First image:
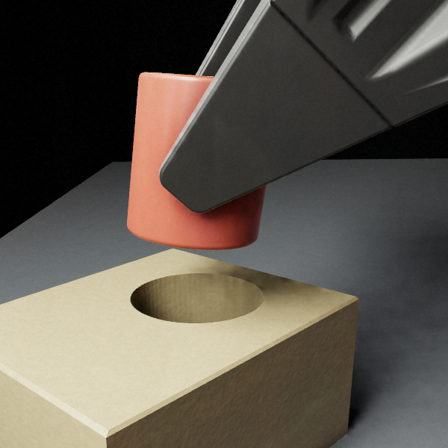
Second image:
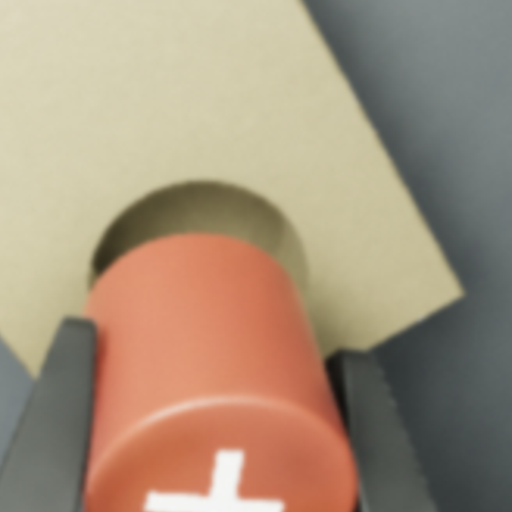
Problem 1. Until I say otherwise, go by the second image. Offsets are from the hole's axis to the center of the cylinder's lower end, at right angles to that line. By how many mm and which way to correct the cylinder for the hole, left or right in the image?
2.3 mm right
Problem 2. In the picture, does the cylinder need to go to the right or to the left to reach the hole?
It needs to go to the right.
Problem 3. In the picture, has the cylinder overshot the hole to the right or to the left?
It has overshot to the left.
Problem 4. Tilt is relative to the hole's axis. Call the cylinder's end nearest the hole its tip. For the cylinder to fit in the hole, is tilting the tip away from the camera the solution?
Yes
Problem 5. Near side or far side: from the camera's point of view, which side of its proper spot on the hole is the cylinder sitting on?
Near side
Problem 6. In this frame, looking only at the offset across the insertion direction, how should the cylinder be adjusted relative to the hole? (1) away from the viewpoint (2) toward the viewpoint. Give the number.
1
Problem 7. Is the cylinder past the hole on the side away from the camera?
No
